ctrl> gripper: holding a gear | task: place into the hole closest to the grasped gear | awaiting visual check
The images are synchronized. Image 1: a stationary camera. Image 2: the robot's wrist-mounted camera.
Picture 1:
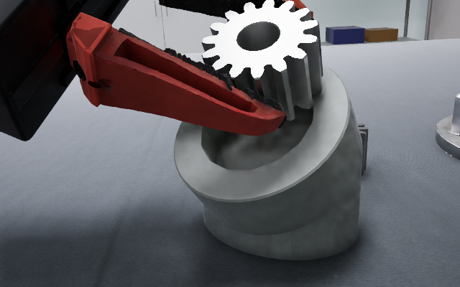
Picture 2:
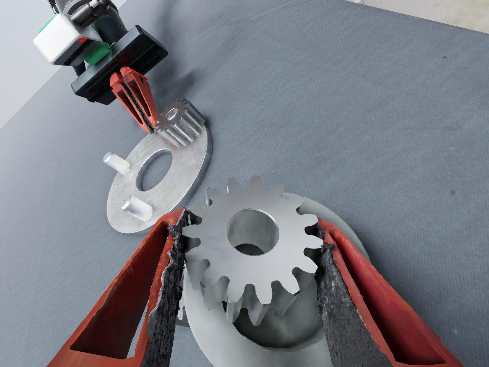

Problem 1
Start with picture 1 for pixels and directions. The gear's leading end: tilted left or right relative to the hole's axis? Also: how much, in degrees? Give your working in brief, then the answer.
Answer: Leading end at [269, 85]
20 mm back along its center line: [260, 47]
If it were straight, that would be at [251, 47]
The difference has a component of 8.3 px right
At about 2.78 px/mm, that's 8.3 / 2.78 = 3.0 mm
Its tail end leans asin(3.0 / 20) = 9° that way, so its leading end points left
=> 9° left
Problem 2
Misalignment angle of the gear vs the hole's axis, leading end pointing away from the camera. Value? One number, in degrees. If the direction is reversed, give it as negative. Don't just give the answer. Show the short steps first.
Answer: If it were straight, the gear would be seen about 51° from end-on
It's seen about 45° from end-on
Its tail end leans 51 - 45 = 6° closer to the camera, so its leading end points farther from the camera
=> 6
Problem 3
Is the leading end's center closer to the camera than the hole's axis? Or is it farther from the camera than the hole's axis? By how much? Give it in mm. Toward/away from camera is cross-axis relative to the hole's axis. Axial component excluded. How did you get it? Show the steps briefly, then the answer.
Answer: Picture 1: leading end at [269, 85], hole at [254, 120]
Picture 2: leading end at [247, 262], hole at [281, 279]
Let g be the gap along the axis, d the offset away from picture 1's camera, and s the offset to the right in picture 1
s ≈ 11.5 mm
In picture 1 it looks 9.4 mm out along the axis: 0.74 g + 0.68 d - 0.03 s = 9.4
In picture 2 it looks -6.5 mm out along the axis: 0.21 g - 0.98 d + 0.05 s = -6.5
Solving: g = 5.5 mm, d = 8.4 mm
=> 8.4 mm farther
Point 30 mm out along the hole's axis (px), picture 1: [223, 65]
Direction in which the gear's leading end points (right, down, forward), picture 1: [0.23, 0.58, 0.78]
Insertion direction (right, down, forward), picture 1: [0.40, 0.61, 0.69]
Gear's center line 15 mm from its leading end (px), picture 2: [250, 245]
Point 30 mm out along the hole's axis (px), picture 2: [298, 264]
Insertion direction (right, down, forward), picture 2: [-0.05, 0.44, 0.90]
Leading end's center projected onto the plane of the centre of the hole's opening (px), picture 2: [246, 265]
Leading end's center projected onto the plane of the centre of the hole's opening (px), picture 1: [274, 94]
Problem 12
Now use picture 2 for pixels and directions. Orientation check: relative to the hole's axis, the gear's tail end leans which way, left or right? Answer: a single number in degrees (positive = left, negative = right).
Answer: -1
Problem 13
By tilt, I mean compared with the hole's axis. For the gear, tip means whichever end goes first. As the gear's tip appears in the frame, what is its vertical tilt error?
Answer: Tip tilted down
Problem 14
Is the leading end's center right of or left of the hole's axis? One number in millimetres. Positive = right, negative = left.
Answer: -13.4
